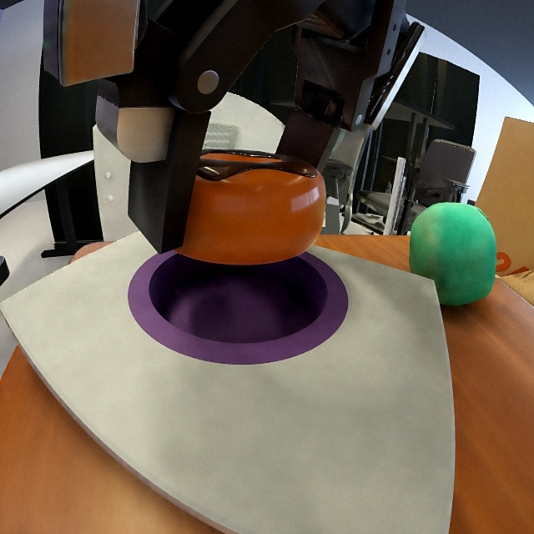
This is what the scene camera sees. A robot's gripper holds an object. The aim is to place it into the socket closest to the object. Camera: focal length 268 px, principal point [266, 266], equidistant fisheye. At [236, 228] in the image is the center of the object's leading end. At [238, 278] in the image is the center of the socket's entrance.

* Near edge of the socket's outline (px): [238, 343]
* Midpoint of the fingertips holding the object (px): [229, 219]
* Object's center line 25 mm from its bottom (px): [240, 160]
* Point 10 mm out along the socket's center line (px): [239, 252]
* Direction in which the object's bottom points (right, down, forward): [-0.10, 0.87, 0.49]
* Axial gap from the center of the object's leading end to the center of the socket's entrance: 13.5 mm
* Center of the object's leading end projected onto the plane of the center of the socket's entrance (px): [234, 260]
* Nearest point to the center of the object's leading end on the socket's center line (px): [240, 243]
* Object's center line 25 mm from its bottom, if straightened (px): [239, 160]
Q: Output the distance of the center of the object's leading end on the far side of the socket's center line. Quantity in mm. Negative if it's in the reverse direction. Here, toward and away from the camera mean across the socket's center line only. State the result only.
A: 13.0
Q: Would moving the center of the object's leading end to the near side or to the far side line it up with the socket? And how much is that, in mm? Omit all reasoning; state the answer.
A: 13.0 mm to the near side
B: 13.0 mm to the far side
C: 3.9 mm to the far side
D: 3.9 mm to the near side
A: A
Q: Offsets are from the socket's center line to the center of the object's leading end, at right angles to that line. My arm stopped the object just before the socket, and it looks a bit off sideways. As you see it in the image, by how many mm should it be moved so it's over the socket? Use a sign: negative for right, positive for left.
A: -1.7 mm
